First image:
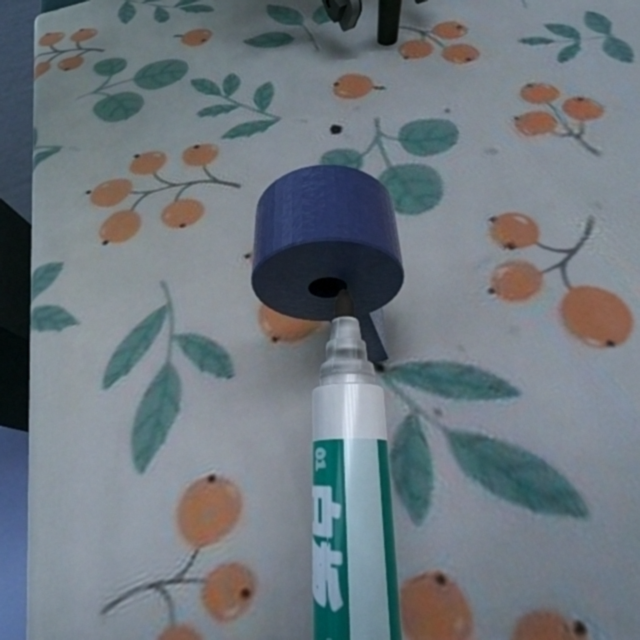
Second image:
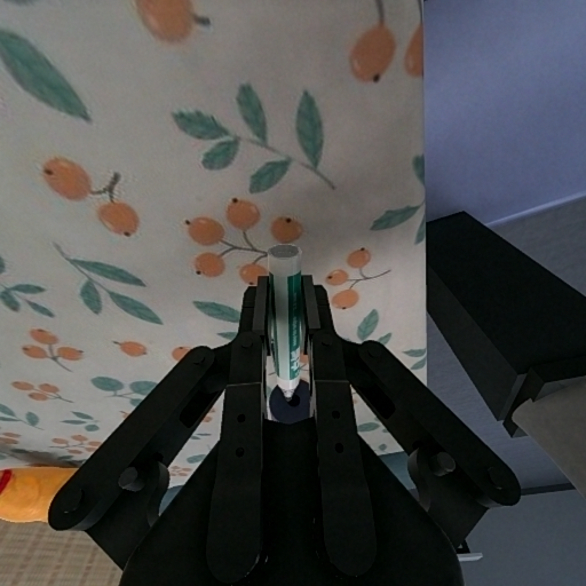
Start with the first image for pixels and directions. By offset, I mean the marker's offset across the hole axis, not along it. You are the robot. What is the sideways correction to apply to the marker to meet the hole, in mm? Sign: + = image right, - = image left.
-4.1 mm

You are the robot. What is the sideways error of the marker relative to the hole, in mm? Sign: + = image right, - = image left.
+4.1 mm

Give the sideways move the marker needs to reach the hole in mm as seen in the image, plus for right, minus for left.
-4.1 mm

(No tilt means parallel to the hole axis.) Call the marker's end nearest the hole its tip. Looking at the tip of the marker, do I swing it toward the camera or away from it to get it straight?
Away

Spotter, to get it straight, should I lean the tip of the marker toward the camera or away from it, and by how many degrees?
Away from the camera, 4°
